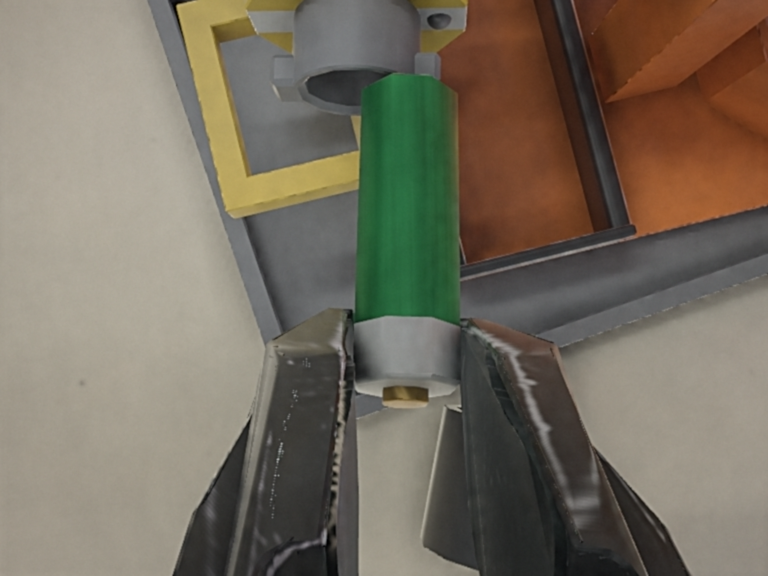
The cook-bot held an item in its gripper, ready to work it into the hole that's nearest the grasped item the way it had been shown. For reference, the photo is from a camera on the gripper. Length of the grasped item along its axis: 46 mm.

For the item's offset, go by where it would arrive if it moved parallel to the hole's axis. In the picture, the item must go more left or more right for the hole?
More left
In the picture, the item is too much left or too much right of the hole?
Too much right
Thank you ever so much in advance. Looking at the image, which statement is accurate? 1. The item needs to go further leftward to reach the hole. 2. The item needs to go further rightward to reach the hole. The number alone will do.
1
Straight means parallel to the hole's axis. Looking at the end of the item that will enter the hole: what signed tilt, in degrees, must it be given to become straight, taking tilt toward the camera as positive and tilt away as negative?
10°
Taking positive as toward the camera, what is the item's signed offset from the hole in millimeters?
+4.3 mm
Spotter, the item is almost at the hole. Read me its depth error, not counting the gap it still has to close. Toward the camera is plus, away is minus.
+4.3 mm
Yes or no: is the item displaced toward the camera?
Yes
